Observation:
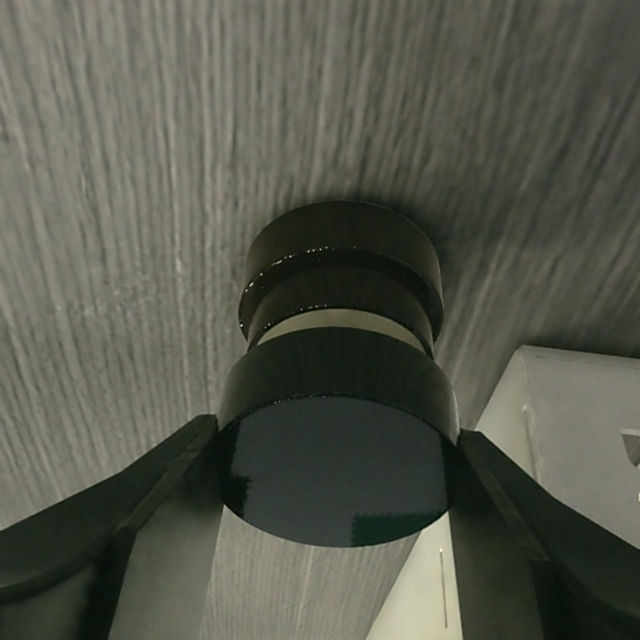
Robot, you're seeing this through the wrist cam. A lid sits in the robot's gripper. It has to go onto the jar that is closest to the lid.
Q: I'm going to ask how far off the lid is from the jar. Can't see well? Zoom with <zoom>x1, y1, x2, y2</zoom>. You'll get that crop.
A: <zoom>100, 210, 450, 560</zoom>
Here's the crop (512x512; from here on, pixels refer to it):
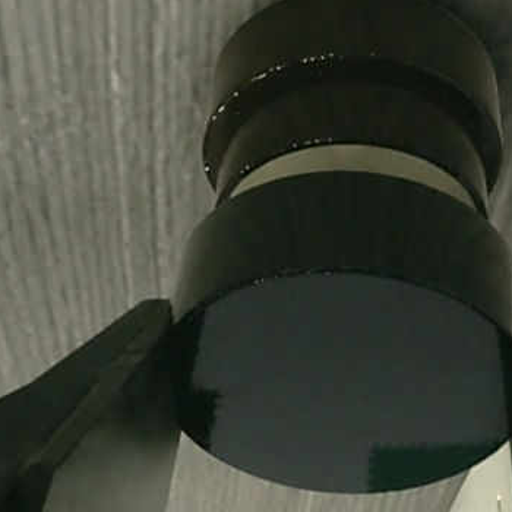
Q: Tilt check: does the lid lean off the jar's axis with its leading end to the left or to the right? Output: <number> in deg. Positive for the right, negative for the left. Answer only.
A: 1
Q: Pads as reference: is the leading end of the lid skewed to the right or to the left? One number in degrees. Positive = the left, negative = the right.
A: 0
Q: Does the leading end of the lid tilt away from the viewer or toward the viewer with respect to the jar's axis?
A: away
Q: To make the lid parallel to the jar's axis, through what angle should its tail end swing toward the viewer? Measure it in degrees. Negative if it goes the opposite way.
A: -5
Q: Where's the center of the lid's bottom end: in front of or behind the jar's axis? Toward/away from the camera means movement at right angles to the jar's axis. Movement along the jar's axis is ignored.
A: in front
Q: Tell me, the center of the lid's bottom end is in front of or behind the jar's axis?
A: in front
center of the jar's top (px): [350, 232]
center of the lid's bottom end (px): [347, 295]
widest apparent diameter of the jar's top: 278 px
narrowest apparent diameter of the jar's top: 173 px
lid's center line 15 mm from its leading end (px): [343, 390]
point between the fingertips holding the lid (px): [347, 302]
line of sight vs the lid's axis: 49 degrees
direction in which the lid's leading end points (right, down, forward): [0.05, -0.67, 0.74]
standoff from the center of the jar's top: 16.1 mm
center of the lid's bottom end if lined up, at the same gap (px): [348, 326]
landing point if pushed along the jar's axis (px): [349, 201]
